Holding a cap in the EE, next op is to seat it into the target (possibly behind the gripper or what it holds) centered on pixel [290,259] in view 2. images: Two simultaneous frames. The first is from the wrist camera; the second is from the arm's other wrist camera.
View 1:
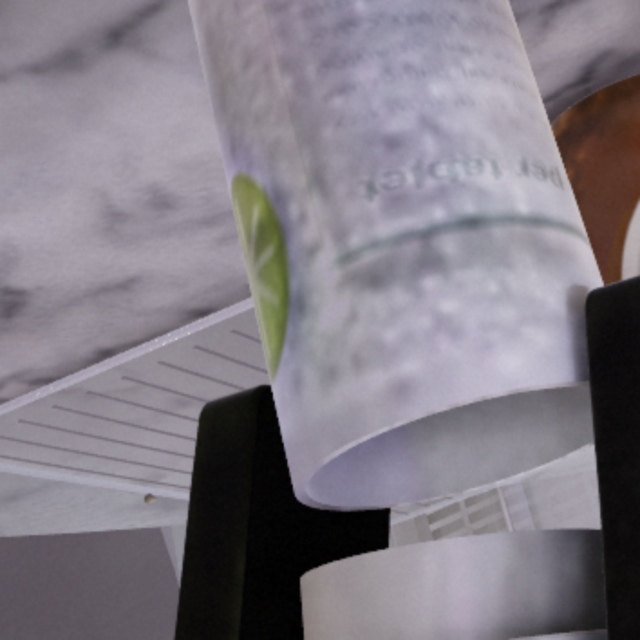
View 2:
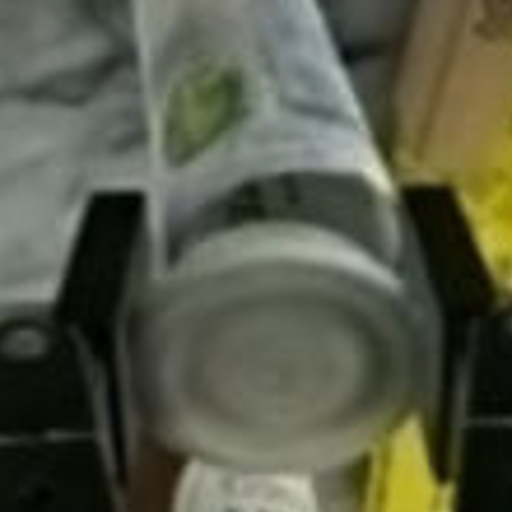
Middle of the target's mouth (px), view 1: [470, 450]
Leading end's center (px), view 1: [467, 562]
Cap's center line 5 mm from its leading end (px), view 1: [474, 623]
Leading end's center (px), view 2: [274, 313]
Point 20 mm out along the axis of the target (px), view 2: [322, 374]
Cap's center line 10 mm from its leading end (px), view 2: [276, 371]
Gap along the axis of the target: 0.0085 m
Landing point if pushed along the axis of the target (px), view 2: [263, 267]
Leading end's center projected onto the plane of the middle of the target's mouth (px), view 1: [441, 465]
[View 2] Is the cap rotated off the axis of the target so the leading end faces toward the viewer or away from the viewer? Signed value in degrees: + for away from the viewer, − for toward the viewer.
4
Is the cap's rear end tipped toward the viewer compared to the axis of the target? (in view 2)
Yes
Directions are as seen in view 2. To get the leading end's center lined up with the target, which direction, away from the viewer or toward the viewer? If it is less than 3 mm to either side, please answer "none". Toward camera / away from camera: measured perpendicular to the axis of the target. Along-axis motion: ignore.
none
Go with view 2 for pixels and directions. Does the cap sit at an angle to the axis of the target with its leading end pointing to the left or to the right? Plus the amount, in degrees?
Right, 7°
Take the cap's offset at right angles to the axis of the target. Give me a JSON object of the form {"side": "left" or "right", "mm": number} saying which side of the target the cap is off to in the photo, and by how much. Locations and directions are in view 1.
{"side": "left", "mm": 2.6}
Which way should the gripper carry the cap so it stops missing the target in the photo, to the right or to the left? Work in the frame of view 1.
It should carry it to the right.
